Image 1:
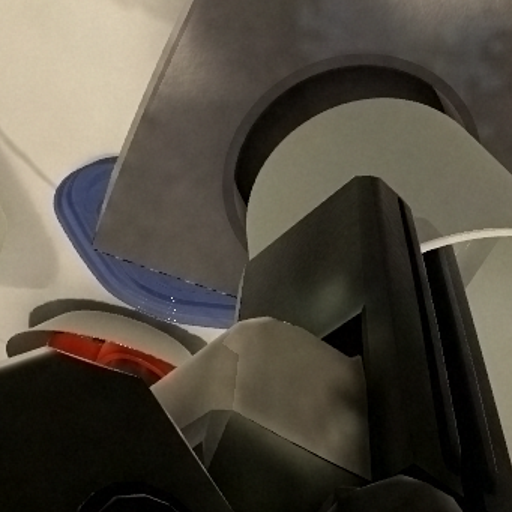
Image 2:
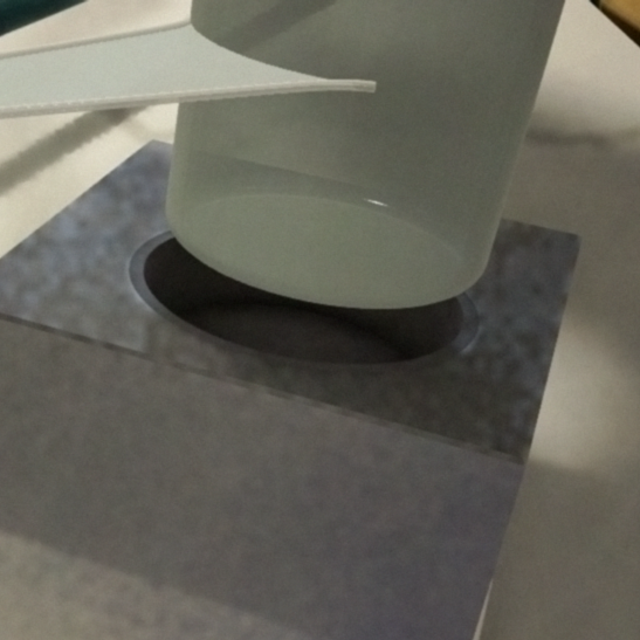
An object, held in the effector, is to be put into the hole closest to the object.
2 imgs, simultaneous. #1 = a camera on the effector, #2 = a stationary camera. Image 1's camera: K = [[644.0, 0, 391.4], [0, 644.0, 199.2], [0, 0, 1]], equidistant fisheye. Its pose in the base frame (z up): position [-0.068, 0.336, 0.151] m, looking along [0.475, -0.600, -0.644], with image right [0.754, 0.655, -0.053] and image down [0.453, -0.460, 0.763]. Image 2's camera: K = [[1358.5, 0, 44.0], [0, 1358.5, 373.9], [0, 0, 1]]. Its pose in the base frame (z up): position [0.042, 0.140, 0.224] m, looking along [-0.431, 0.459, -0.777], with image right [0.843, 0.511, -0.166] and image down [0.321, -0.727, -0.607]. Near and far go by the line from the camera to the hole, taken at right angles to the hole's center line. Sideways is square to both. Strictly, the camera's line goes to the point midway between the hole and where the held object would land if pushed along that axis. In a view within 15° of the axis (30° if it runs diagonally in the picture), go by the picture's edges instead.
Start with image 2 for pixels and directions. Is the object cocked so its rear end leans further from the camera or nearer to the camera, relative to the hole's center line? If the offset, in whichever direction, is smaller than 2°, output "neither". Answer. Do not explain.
neither
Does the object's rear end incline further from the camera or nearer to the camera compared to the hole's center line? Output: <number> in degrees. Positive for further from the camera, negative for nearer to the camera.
0
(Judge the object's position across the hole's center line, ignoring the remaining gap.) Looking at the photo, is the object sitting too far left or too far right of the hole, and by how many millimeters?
Too far right, 1.4 mm
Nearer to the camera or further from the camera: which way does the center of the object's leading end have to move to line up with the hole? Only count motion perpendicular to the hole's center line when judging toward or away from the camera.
Further
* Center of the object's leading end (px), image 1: (369, 211)
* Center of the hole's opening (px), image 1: (357, 183)
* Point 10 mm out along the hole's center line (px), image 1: (368, 208)
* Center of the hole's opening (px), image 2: (301, 287)
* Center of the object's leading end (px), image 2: (320, 246)
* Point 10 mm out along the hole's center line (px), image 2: (314, 224)
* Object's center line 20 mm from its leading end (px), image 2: (348, 110)
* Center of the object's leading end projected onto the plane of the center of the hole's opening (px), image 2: (310, 294)
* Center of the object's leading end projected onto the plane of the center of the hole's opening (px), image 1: (361, 192)
